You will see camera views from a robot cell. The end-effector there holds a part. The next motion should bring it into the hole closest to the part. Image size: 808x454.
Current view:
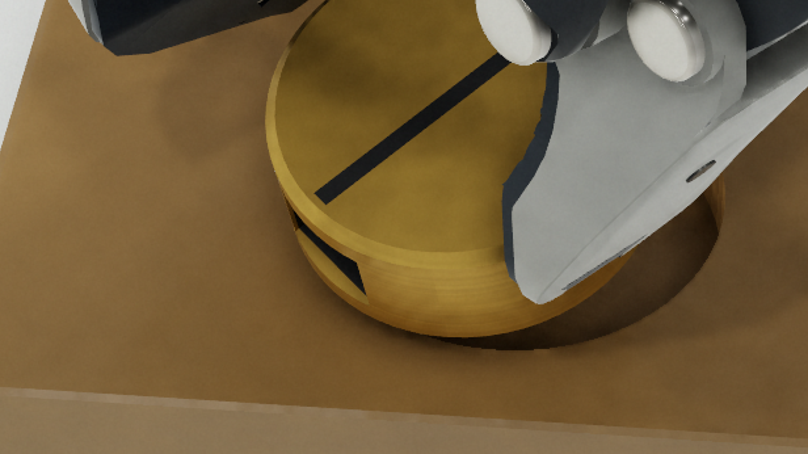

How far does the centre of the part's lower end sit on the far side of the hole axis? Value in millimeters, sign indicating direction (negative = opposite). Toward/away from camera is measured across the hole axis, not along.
-4.5

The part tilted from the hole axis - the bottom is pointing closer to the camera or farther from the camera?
Farther

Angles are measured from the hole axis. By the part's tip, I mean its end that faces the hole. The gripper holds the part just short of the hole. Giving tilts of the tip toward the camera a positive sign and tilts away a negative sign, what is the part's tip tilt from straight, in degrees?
-11°

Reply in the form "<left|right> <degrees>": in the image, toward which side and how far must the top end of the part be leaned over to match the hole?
right 6

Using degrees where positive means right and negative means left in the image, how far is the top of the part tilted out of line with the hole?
-6°

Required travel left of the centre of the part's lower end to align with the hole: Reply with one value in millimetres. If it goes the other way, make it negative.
-4.3
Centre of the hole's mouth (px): (514, 188)
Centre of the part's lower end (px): (475, 178)
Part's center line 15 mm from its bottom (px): (457, 99)
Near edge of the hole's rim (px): (518, 350)
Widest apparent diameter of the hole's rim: 419 px
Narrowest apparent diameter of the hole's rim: 305 px
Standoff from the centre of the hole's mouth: 6.4 mm
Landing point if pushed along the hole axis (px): (476, 219)
